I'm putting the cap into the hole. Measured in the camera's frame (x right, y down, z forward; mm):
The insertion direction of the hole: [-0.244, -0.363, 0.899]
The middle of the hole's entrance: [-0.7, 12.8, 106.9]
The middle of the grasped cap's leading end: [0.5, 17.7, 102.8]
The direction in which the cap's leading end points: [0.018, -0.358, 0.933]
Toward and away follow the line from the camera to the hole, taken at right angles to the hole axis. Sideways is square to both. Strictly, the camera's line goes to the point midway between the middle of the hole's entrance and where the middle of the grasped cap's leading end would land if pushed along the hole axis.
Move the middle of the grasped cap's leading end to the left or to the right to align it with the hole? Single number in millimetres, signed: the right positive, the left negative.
1.4
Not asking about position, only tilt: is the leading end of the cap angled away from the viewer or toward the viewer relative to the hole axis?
away
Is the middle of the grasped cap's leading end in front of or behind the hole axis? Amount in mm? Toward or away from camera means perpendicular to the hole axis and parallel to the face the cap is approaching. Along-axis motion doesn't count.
behind, 2.6 mm
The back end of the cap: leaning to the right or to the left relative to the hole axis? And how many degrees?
left, 14°
